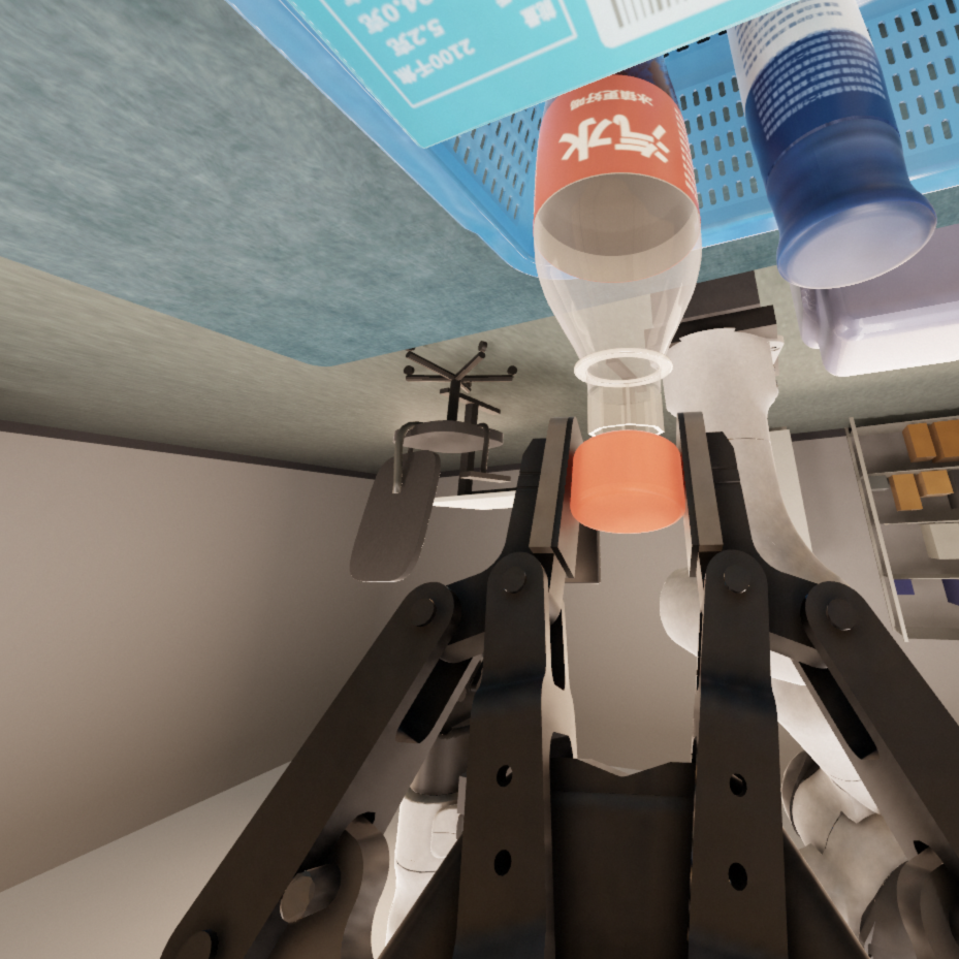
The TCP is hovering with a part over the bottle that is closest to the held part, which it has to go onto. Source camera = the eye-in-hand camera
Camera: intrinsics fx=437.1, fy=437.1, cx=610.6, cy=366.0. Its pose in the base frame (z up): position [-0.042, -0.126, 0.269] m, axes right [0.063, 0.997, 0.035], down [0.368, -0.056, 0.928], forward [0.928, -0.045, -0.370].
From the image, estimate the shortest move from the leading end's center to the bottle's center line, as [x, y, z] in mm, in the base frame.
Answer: [15.0, -0.1, 0.0]
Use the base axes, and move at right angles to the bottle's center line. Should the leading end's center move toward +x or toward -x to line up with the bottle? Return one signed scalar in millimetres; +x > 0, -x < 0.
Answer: 15.0
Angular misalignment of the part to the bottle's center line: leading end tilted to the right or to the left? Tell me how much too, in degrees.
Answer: right, 1°
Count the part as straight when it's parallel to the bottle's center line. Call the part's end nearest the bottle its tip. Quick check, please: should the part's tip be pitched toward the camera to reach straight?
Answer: Yes
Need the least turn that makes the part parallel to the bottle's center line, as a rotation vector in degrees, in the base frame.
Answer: [-1, 19, 0]
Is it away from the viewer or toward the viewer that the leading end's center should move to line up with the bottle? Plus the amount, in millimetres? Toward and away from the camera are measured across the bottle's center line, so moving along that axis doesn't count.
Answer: away, 15.0 mm
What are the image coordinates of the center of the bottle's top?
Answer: [626, 433]
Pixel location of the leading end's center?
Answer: [626, 455]
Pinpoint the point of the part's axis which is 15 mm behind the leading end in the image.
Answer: [628, 508]
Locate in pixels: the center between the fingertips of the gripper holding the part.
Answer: [627, 450]
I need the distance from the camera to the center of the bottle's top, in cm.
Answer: 14.0 cm
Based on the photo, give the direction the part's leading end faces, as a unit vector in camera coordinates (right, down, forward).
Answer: [0.00, -0.76, 0.65]
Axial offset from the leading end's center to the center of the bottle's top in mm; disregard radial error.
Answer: 9.9 mm
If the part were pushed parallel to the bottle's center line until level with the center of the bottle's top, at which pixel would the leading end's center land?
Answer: [625, 421]
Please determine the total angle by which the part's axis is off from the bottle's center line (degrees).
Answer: 19°
